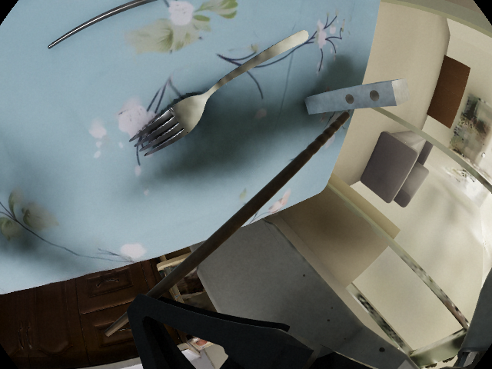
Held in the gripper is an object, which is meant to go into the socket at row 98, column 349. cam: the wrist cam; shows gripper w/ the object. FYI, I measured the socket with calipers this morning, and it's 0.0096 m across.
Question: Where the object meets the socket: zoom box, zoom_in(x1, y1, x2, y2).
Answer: zoom_in(290, 70, 390, 170)
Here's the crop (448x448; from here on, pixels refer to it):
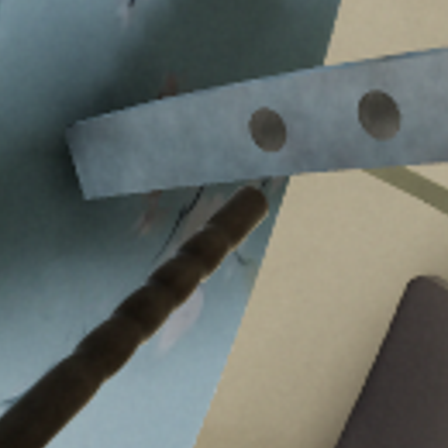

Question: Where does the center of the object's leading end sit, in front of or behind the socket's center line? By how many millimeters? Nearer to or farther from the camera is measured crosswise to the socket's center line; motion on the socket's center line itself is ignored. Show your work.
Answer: Leading end at [253, 201], socket at [267, 130]
Gap along the axis ≈ 13.4 mm
Pushed straight in, it lands at [288, 187]
Its miss has a component of 2.1 px away from the viewer
Scale that way ≈ 3.7 px/mm
Offset = 2.1 / 3.7 = 0.6 mm
Answer: 0.6 mm behind

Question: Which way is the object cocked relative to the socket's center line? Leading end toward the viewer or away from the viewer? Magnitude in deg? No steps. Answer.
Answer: 5° away

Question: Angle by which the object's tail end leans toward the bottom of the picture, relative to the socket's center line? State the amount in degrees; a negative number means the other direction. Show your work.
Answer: Leading end at [253, 201]
50 mm back along its center line: [128, 326]
If it were straight, that would be at [82, 273]
The difference has a component of 65.7 px toward the bottom of the picture
At about 6.1 px/mm, that's 65.7 / 6.1 = 10.8 mm
Its tail end leans asin(10.8 / 50) = 12° that way, so its leading end points toward the top of the picture
Answer: +12

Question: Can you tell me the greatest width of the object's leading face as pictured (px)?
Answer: 40

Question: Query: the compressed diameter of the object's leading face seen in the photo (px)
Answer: 30

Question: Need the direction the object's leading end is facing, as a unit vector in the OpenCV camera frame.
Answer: [0.71, -0.62, 0.34]
